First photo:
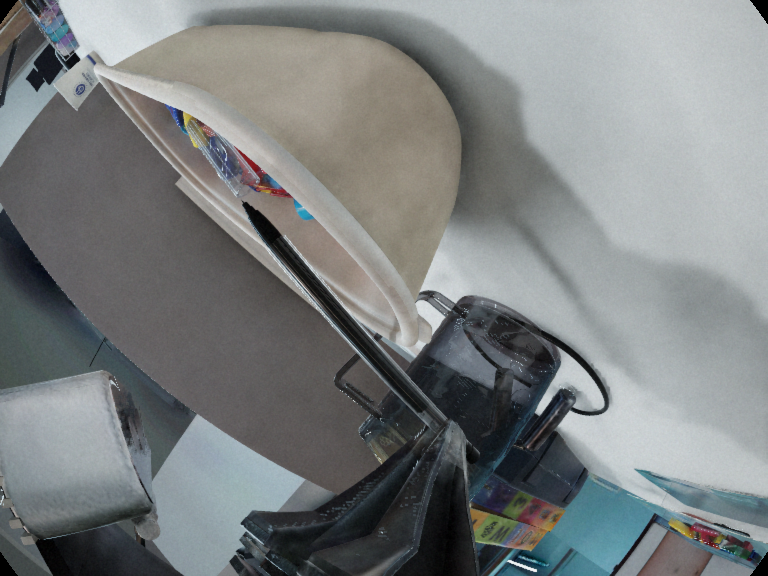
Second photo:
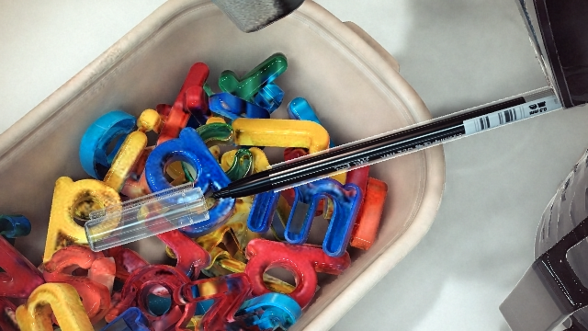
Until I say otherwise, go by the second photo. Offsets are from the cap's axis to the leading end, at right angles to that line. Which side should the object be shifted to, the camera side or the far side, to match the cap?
The far side, 4.3 mm.
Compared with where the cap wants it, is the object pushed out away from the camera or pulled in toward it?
Pulled in
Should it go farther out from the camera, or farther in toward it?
Farther out from the camera, 4.3 mm.
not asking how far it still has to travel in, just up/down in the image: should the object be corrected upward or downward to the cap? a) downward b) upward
a
